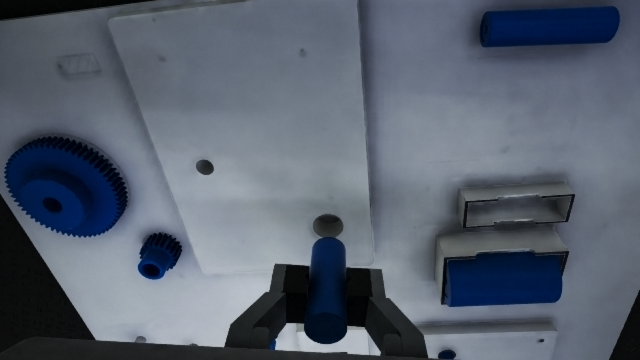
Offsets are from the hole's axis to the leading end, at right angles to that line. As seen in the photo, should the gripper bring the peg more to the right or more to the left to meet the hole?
It should bring it more to the left.
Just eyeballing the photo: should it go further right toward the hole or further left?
It should go further left.
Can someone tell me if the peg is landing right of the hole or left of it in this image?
It's landing right of it.
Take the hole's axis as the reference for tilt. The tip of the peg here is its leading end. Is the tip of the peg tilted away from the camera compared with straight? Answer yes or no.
yes
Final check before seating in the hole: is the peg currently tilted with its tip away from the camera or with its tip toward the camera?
It is tilted with its tip 6° away from the camera.
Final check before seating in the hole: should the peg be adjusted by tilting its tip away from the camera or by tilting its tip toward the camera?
It should be adjusted by tilting its tip 6° toward the camera.
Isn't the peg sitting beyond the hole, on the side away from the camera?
No
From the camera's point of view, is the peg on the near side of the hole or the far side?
The near side.
